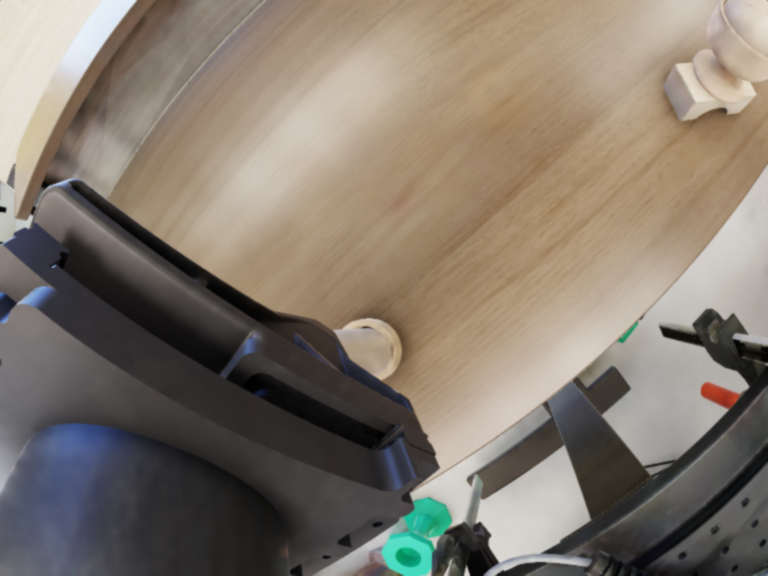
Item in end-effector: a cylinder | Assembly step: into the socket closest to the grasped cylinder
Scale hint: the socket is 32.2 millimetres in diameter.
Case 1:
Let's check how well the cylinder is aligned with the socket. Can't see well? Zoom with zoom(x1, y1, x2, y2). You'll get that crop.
zoom(340, 290, 450, 400)
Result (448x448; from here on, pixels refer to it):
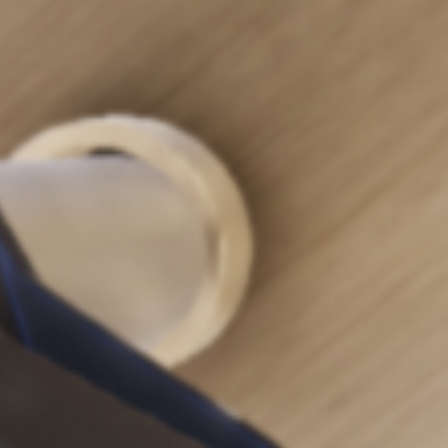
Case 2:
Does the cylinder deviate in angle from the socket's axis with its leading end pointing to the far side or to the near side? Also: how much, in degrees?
Far side, 1 degree
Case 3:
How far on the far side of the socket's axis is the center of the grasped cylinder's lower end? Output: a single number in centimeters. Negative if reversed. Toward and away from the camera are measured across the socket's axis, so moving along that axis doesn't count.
-0.3
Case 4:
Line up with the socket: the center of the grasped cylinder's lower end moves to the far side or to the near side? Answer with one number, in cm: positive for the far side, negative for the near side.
+0.3
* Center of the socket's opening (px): (95, 254)
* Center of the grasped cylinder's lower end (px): (115, 253)
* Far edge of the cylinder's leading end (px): (30, 277)
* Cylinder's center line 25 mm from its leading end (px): (46, 268)
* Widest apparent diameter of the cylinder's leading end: 195 px
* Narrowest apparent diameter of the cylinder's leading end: 181 px
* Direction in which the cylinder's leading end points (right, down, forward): [0.33, 0.08, 0.94]
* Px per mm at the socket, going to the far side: 6.1
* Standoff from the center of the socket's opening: 0.1 cm
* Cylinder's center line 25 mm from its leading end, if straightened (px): (45, 273)
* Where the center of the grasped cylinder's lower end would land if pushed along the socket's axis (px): (116, 252)
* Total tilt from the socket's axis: 2 degrees
